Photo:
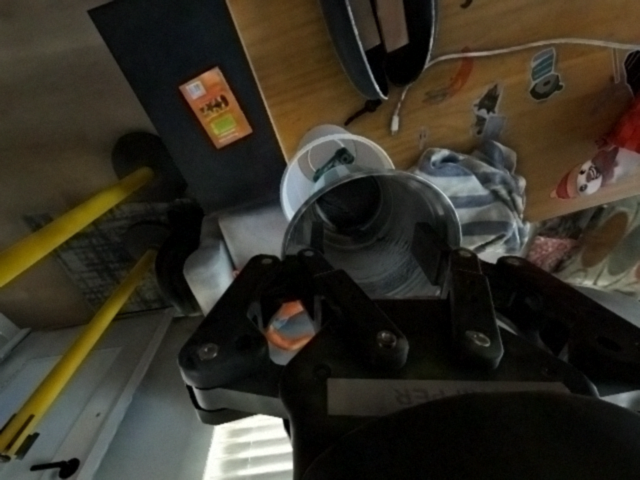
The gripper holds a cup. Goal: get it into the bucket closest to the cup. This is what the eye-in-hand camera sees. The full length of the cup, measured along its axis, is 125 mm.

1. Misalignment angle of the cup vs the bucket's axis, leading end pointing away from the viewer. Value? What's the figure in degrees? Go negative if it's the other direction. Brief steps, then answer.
If it were straight, the cup would be seen about 26° from end-on
It's seen about 17° from end-on
Its rear end leans 26 - 17 = 9° toward the viewer, so its leading end points away from the viewer
Final answer: +9
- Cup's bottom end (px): [346, 198]
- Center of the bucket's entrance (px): [339, 196]
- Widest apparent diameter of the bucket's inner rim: 113 px
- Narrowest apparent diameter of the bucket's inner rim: 102 px
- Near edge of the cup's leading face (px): [335, 166]
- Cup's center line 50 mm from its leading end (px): [352, 215]
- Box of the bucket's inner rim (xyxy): [283, 138, 394, 242]
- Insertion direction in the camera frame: [-0.07, -0.55, 0.83]
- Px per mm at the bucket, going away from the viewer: 0.9
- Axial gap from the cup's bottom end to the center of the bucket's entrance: 4.6 mm
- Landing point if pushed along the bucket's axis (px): [345, 196]
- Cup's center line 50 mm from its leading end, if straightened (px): [355, 223]
